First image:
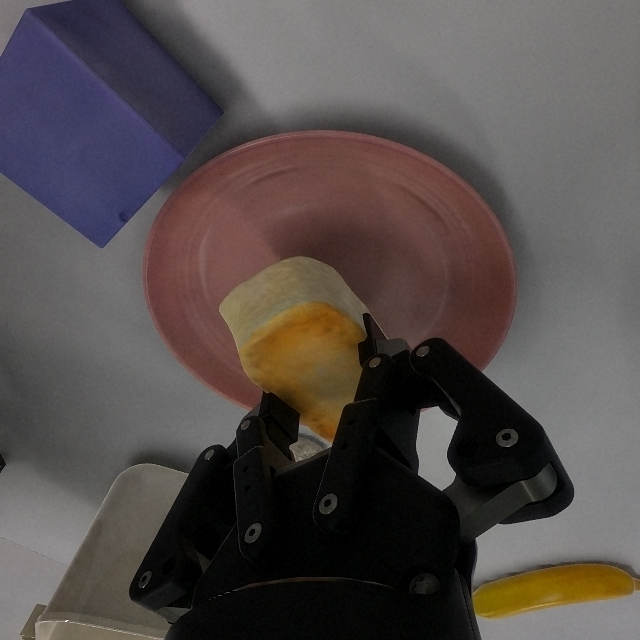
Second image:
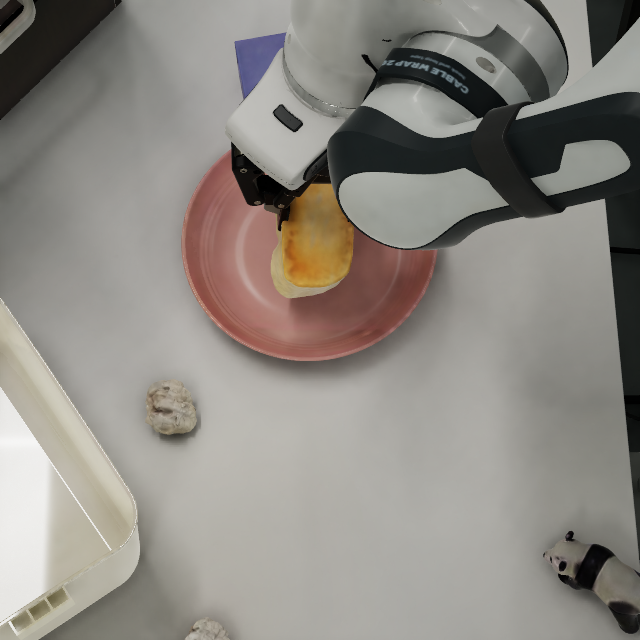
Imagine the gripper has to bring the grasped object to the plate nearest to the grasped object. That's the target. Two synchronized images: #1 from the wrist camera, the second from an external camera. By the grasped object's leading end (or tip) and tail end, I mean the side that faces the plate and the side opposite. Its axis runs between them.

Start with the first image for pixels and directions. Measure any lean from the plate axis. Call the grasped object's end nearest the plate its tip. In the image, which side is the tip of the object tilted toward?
Left
